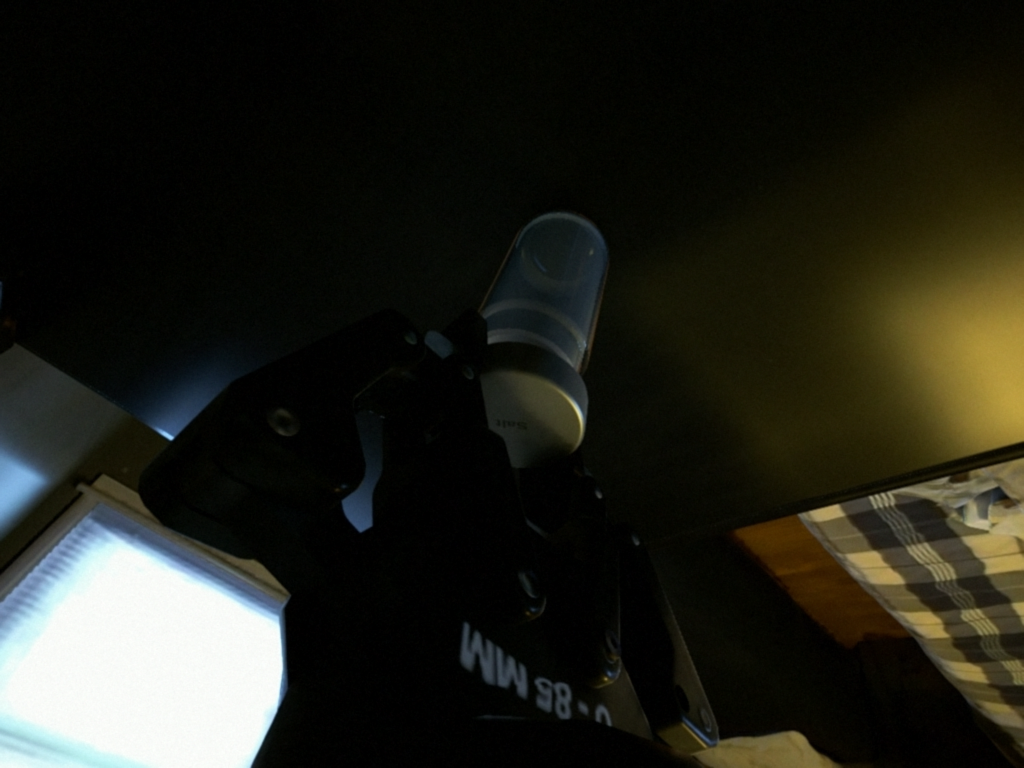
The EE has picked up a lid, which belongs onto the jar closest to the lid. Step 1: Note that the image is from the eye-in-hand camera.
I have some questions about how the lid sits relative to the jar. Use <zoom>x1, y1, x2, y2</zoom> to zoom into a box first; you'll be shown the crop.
<zoom>430, 240, 690, 500</zoom>
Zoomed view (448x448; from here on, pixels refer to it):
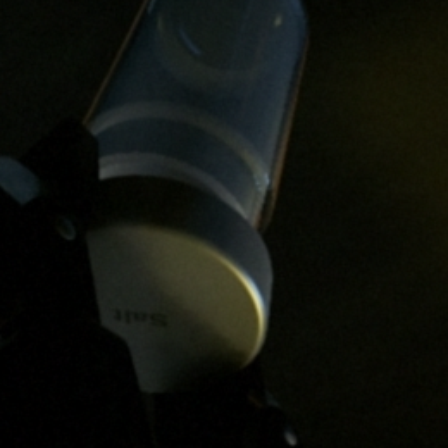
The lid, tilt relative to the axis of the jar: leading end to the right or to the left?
left
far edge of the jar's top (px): (142, 265)
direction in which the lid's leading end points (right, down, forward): [0.18, -0.67, 0.72]
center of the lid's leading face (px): (153, 266)
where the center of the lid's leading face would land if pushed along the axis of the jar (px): (175, 200)
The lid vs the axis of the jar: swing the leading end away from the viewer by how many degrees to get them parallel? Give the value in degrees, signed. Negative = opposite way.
-1
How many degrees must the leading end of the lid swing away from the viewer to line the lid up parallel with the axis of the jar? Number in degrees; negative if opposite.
-1
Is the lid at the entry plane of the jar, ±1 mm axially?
no
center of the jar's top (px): (165, 197)
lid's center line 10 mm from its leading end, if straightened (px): (140, 304)
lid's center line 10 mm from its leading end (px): (143, 304)
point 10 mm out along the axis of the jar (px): (154, 229)
